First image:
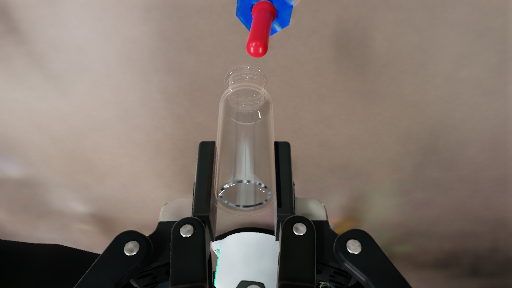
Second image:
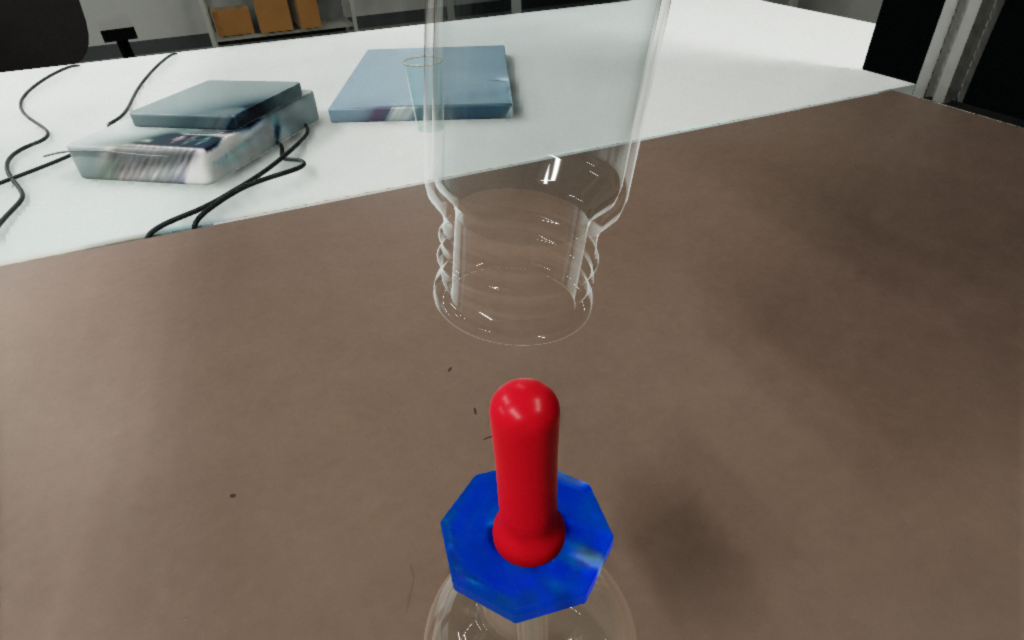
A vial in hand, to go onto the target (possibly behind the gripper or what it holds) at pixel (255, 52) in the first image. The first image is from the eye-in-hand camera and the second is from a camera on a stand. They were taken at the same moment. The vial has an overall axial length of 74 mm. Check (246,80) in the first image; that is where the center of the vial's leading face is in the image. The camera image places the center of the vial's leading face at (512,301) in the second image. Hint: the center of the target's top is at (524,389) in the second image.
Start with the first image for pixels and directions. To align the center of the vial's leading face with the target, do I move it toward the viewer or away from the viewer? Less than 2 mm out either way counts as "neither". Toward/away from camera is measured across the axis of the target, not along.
toward
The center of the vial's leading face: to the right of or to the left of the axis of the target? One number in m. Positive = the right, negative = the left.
-0.002
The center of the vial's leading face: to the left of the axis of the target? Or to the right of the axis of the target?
left
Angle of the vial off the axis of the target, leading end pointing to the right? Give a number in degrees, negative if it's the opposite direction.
-8
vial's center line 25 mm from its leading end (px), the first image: (246,114)
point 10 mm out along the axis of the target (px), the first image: (253,63)
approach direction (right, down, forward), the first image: [0.13, -0.76, 0.63]
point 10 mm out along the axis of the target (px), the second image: (522,345)
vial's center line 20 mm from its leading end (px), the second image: (527,172)
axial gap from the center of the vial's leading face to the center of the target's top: 0.021 m
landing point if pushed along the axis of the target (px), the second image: (517,404)
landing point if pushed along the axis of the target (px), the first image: (251,56)
